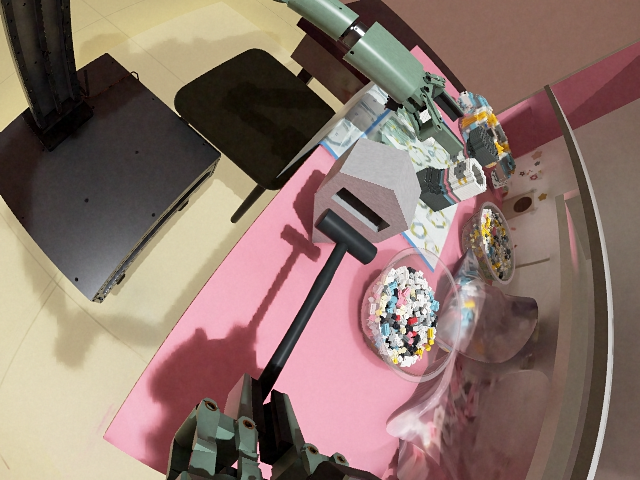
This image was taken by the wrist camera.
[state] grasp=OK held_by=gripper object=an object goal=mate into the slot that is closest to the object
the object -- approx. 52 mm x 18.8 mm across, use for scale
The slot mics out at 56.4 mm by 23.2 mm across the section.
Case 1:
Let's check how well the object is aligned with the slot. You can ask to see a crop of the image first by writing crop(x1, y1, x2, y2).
crop(170, 80, 510, 420)
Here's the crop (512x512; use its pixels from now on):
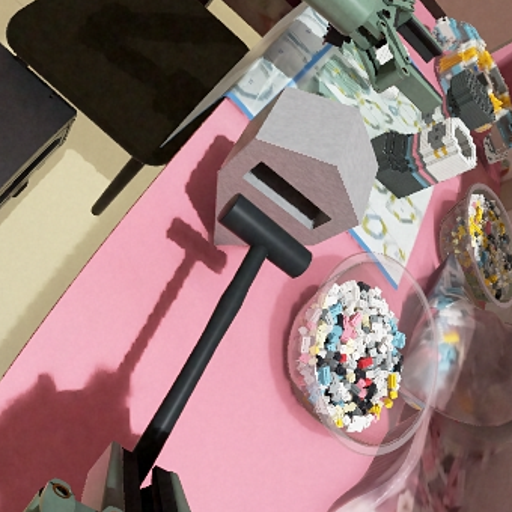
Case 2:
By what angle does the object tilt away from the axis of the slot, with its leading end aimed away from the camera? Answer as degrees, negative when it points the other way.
-4
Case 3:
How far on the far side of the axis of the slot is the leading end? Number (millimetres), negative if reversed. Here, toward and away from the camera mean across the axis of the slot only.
-17
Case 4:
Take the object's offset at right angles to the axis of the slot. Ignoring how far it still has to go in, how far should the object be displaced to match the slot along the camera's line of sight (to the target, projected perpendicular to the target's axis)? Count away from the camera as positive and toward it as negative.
+17 mm
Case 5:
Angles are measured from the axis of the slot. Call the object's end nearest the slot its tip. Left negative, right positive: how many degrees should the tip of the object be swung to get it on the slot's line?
-2°
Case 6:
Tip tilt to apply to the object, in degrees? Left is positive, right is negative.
+2°
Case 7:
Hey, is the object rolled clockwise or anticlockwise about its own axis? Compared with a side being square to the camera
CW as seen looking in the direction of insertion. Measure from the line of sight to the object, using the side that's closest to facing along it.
Clockwise
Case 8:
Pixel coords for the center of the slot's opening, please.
[287, 197]
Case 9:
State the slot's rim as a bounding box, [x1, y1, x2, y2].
[241, 160, 333, 230]
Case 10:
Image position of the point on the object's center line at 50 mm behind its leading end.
[230, 302]
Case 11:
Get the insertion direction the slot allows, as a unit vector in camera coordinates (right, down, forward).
[0.42, -0.77, 0.48]
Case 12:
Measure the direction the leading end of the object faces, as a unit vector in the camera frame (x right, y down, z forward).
[0.46, -0.78, 0.42]
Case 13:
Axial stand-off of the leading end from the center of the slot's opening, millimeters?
32 mm
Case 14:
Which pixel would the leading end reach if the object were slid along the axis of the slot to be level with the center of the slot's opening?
[293, 181]
